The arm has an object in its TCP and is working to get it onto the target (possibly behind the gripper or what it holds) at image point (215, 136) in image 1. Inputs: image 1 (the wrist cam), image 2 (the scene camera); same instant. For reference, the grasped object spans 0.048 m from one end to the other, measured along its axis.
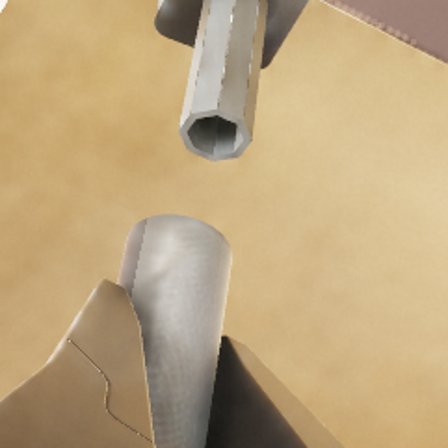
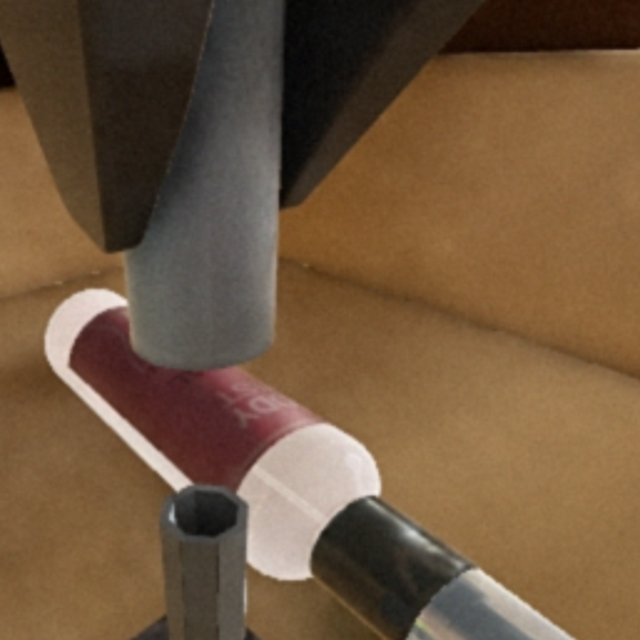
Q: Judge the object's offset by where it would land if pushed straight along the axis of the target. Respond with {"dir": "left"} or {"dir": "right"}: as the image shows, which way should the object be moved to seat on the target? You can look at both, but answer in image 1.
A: {"dir": "right"}

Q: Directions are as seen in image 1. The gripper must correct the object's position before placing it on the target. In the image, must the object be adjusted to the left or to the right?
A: To the right

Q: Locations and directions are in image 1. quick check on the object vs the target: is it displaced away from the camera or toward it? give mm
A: away from the camera, 2 mm
